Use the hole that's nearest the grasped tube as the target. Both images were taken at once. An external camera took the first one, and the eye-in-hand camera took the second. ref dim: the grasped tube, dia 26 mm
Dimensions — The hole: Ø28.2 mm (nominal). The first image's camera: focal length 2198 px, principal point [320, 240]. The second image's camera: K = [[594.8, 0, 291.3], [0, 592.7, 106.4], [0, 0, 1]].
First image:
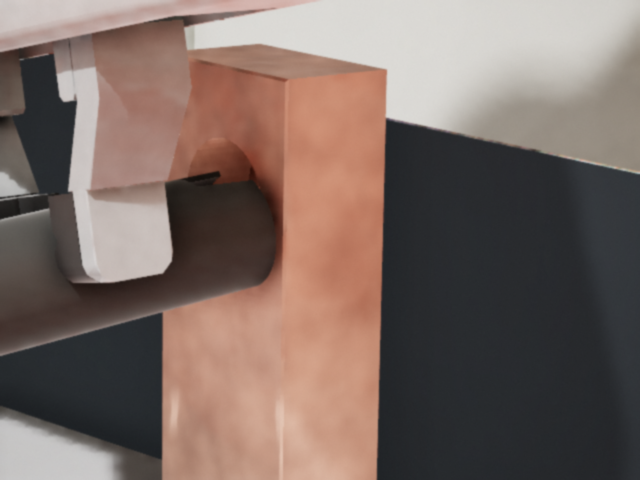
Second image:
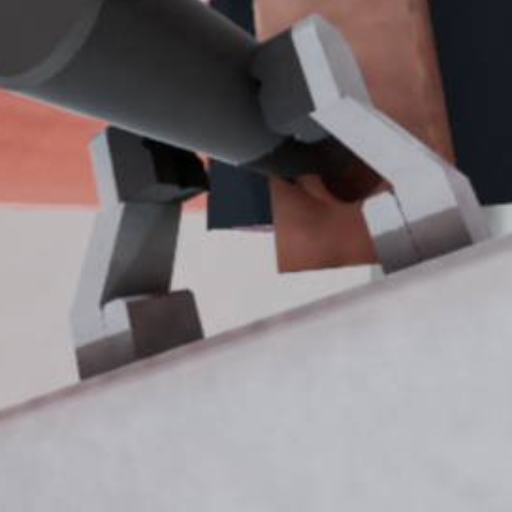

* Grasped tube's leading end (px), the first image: [238, 228]
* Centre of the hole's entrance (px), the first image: [223, 202]
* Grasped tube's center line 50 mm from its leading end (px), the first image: [38, 278]
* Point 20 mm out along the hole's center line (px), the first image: [145, 213]
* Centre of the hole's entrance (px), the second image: [340, 148]
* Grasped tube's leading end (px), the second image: [311, 137]
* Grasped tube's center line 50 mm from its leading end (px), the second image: [200, 82]
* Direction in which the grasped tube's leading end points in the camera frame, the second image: [0.46, 0.26, 0.85]
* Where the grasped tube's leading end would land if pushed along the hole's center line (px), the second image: [313, 138]
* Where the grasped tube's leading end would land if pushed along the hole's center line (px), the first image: [243, 227]

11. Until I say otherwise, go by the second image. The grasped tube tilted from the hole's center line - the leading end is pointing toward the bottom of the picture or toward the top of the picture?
Down

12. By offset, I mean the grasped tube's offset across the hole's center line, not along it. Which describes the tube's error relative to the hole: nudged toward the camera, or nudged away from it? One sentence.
It's nudged away from the camera.

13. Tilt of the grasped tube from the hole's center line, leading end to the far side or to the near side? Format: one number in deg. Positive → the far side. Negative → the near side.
-3
